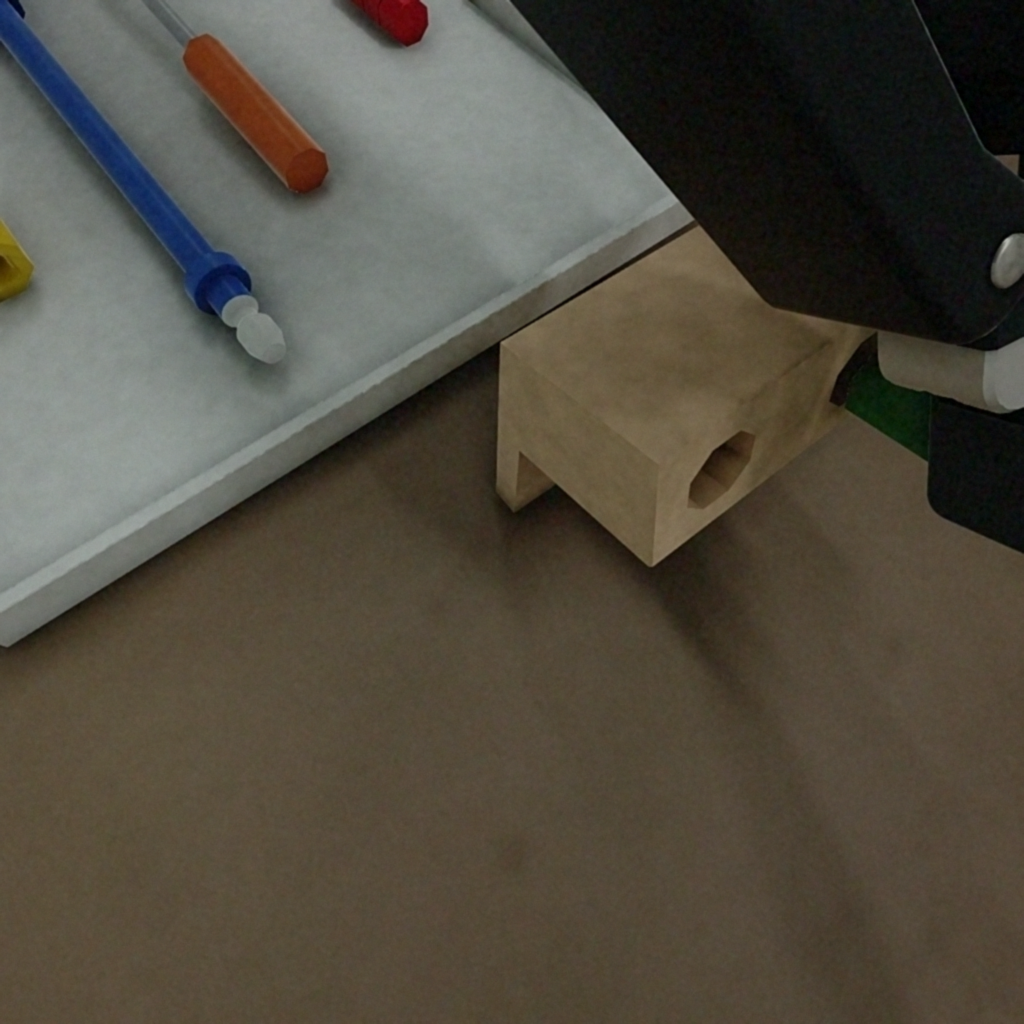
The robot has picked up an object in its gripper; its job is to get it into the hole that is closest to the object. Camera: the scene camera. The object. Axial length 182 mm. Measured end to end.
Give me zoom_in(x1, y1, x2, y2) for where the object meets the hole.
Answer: zoom_in(790, 320, 940, 470)
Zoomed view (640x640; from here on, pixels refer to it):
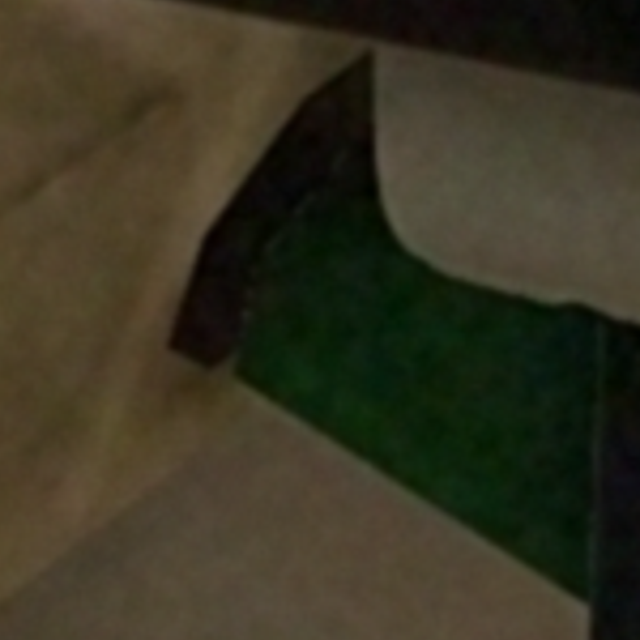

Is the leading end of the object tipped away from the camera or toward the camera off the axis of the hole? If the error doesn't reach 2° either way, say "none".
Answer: Away

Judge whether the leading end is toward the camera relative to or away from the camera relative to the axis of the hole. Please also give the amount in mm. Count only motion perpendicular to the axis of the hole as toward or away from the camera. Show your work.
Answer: Leading end at (365, 254), hole at (303, 204)
Gap along the axis ≈ 2.2 mm
Pushed straight in, it lands at (321, 230)
Its miss has a component of 29.9 px away from the camera
Scale that way ≈ 7.62 px/mm
Offset = 29.9 / 7.62 = 3.9 mm
So: 3.9 mm away

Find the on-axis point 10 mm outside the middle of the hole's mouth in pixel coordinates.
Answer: (517, 320)

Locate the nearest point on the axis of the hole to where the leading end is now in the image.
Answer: (348, 229)

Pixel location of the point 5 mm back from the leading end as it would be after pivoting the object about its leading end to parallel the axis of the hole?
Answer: (470, 311)
